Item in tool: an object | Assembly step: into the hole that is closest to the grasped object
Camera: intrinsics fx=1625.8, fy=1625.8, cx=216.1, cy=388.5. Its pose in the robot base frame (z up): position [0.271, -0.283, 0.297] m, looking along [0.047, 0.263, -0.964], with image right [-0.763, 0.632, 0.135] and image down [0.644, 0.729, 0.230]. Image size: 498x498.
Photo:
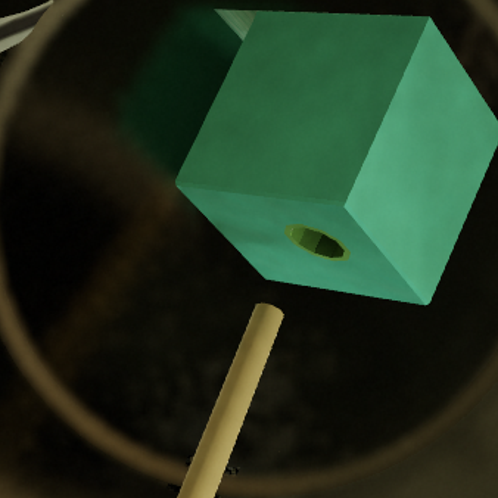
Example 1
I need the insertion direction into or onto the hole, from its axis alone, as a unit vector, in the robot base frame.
[-0.86, -0.32, -0.40]
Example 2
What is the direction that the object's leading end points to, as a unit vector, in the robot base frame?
[-0.80, -0.31, -0.52]
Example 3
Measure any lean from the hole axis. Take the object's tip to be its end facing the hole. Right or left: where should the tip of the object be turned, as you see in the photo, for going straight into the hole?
right
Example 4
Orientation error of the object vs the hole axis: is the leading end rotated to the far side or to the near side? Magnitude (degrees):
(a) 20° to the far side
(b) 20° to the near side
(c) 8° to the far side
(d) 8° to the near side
c
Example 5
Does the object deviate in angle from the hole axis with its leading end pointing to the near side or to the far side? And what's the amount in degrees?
far side, 8°
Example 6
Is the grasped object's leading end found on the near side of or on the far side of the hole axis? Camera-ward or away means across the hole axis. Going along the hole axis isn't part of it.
far side
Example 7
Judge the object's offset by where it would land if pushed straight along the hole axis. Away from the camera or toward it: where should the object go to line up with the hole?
Toward it
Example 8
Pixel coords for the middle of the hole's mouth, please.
(317, 242)
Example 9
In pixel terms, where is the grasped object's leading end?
(269, 311)
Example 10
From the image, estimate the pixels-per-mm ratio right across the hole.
7.0
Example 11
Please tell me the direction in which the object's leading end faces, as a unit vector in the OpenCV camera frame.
[0.35, -0.86, 0.38]
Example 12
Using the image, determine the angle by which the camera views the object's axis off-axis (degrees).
64°
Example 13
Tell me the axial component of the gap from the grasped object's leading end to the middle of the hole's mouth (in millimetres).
11.7 mm
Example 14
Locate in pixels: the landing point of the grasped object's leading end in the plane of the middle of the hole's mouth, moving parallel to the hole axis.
(301, 241)
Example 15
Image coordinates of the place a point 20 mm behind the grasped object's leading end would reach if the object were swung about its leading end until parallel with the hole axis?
(212, 436)
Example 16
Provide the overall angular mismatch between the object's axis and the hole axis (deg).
8°
